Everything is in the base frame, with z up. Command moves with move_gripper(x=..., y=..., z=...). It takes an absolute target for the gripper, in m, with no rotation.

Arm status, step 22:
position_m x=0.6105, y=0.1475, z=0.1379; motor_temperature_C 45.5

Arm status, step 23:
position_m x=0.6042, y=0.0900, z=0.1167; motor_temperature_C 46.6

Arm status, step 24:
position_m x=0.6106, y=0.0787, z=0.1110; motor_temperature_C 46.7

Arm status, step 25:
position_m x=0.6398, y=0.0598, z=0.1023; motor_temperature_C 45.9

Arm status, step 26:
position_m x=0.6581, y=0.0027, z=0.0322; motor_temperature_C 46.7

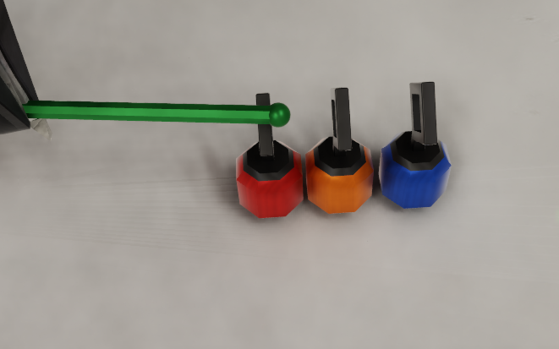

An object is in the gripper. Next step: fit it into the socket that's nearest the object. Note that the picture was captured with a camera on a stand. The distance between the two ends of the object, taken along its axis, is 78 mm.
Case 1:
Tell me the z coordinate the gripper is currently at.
0.0322 m
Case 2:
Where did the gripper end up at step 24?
x=0.6106, y=0.0787, z=0.1110
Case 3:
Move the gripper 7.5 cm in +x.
move_gripper(x=0.7331, y=0.0027, z=0.0322)
